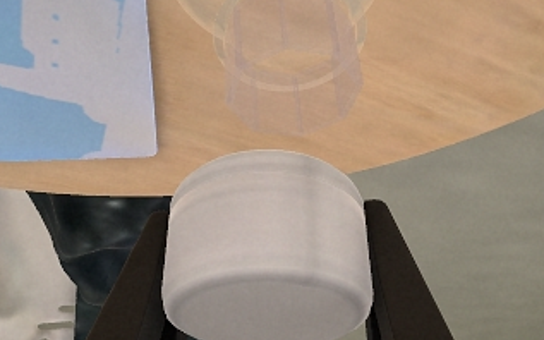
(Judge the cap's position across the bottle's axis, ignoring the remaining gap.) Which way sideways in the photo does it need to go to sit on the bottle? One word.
right

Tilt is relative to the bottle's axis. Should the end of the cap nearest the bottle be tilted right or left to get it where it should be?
left

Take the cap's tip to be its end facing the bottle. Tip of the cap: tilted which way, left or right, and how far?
3° to the right

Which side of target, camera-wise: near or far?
Near.

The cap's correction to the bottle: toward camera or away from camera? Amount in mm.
Away from camera, 2.1 mm.
